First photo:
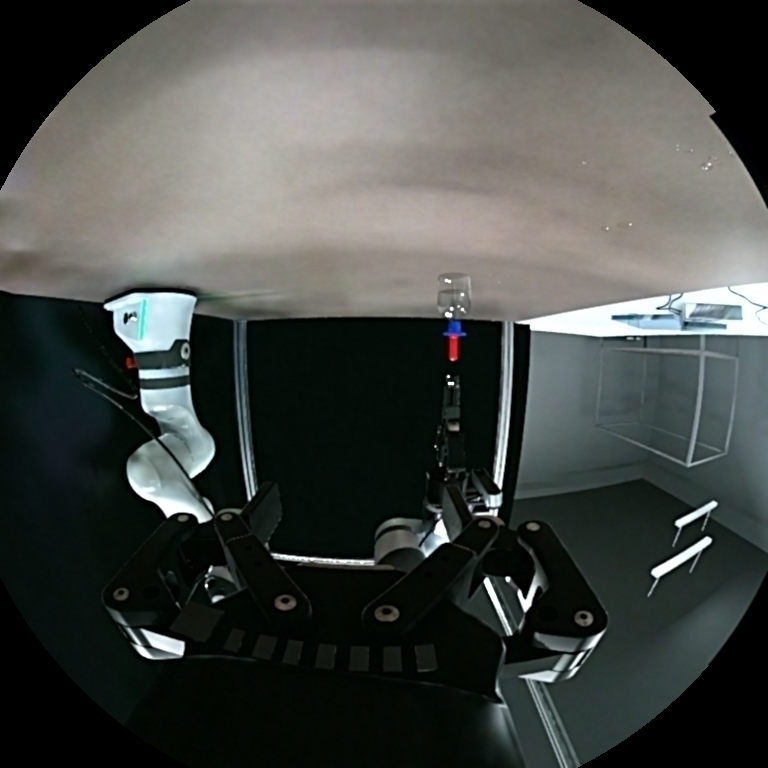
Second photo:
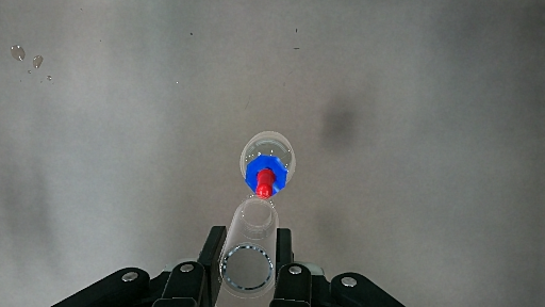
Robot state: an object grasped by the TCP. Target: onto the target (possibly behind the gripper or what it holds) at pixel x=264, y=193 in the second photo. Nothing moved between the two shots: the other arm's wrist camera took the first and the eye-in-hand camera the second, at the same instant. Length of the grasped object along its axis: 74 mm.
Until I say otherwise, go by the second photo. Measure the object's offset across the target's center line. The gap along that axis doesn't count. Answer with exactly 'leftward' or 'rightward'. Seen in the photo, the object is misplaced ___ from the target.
leftward

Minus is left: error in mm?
-2.6 mm

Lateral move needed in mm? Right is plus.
2.6 mm

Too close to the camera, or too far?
Too far.
